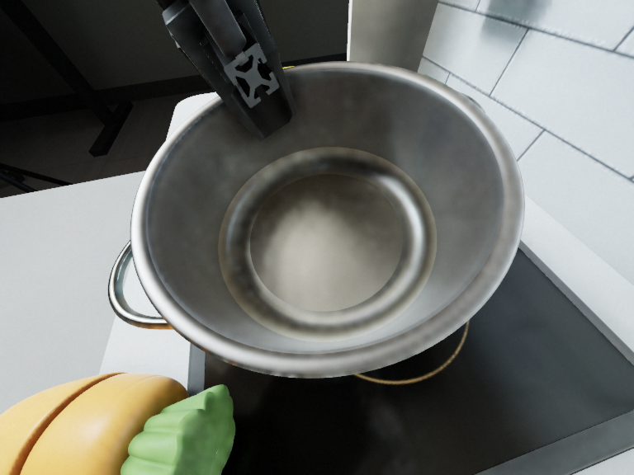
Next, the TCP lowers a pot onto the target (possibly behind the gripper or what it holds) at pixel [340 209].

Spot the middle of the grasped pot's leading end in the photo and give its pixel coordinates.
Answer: (323, 232)

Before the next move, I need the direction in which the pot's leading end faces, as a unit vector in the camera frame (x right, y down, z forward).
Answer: [0.11, 0.44, 0.89]

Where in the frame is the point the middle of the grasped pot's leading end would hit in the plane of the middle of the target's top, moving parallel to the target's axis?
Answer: (323, 247)

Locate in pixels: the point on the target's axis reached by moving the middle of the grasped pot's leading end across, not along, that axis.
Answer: (341, 193)

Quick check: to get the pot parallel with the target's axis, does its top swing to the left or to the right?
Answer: Right

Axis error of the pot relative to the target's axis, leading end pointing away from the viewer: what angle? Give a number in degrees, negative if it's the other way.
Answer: +8

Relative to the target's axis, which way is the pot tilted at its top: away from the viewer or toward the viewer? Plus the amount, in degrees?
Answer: 8 degrees toward

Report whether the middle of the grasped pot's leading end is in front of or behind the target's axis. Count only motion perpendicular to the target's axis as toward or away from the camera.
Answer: In front
